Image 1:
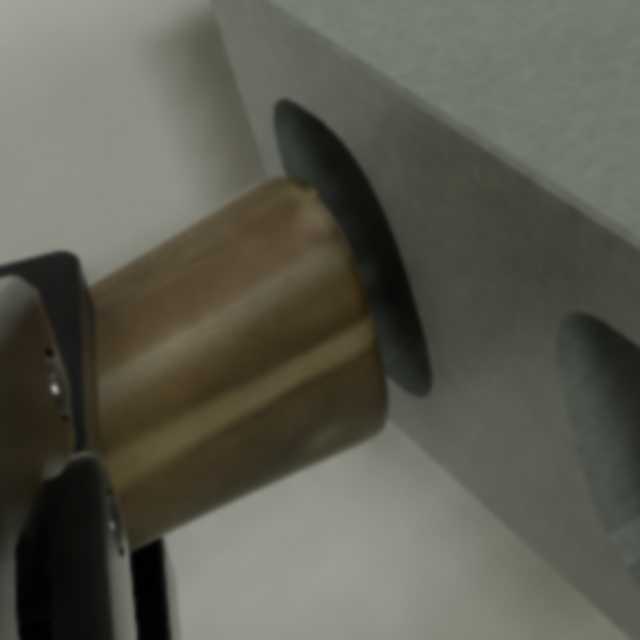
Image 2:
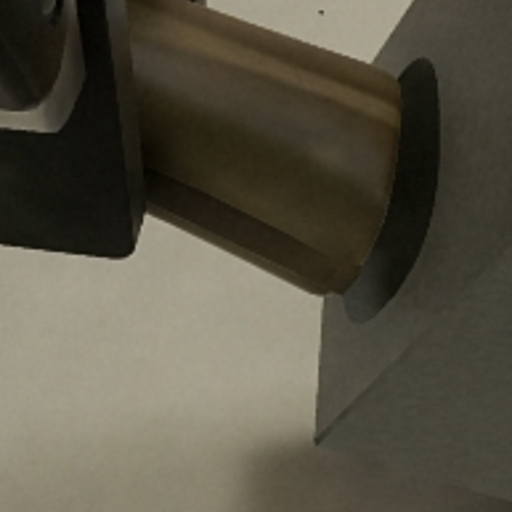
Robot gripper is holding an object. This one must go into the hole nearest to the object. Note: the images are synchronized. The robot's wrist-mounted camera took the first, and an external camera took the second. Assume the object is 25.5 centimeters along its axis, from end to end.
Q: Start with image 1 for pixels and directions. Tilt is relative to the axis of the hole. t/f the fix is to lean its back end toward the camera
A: false
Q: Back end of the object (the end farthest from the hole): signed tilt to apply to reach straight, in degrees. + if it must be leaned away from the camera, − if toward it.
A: 3°
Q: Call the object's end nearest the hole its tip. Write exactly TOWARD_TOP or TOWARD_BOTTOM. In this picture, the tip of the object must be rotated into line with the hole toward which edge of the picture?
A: TOWARD_TOP
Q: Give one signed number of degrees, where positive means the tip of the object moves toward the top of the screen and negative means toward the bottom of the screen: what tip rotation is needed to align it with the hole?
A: 3
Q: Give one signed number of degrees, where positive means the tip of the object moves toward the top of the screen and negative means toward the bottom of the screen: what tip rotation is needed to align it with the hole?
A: 3
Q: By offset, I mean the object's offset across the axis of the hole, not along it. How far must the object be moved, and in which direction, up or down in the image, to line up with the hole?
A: 4 mm up
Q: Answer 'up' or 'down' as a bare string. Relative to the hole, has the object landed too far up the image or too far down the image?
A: down
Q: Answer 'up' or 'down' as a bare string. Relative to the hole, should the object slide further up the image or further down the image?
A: up
